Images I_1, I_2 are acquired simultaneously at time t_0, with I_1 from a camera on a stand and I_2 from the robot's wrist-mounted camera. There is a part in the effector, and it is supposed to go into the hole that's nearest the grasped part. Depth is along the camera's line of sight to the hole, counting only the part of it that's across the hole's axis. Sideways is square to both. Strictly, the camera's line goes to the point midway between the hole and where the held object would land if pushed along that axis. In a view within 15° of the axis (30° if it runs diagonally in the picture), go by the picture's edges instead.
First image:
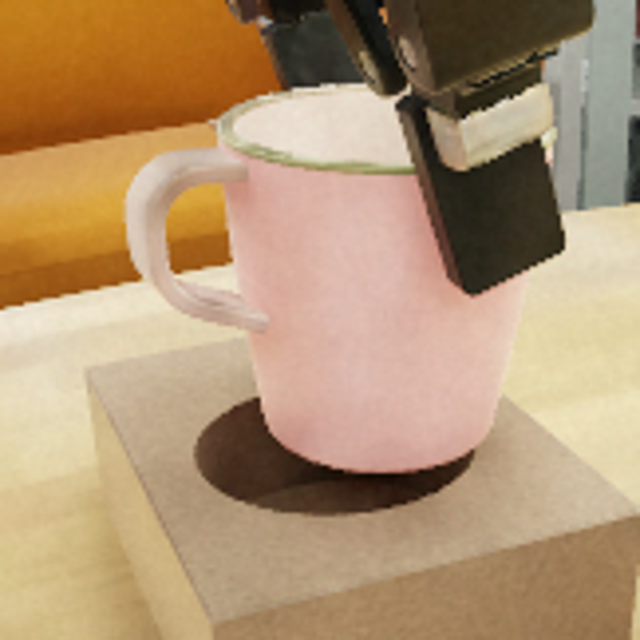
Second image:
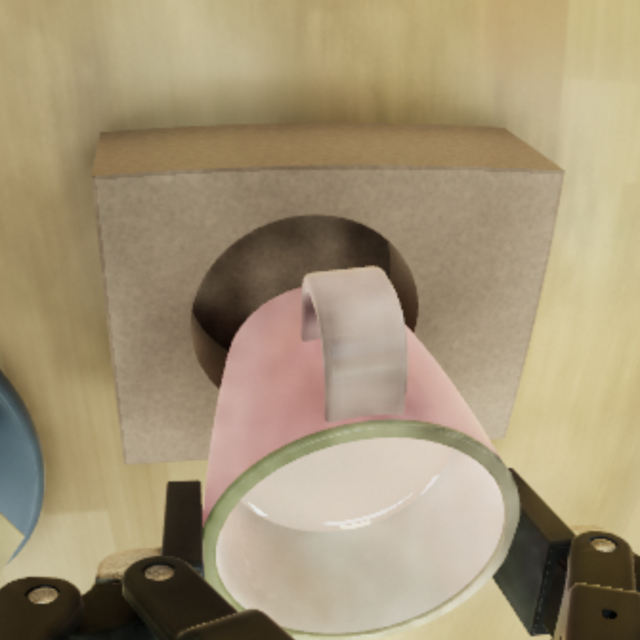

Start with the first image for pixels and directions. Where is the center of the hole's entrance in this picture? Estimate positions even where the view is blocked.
(335, 442)
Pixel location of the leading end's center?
(378, 418)
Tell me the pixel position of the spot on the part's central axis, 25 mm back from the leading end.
(381, 312)
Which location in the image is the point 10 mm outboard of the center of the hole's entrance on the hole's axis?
(333, 399)
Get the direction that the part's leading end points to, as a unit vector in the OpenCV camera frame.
[-0.04, 0.83, 0.56]
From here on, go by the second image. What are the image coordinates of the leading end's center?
(318, 363)
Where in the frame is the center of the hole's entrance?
(307, 323)
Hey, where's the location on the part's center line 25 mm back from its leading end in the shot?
(333, 422)
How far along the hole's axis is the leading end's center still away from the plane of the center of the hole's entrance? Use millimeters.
2 mm
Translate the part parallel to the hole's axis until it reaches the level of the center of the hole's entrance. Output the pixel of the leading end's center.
(317, 359)
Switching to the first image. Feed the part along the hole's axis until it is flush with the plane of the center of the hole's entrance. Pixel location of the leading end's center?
(378, 425)
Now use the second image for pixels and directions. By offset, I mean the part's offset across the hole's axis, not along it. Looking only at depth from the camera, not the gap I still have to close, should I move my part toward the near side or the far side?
Toward the near side.
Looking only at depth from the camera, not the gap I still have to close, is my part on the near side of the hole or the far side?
It's on the far side.
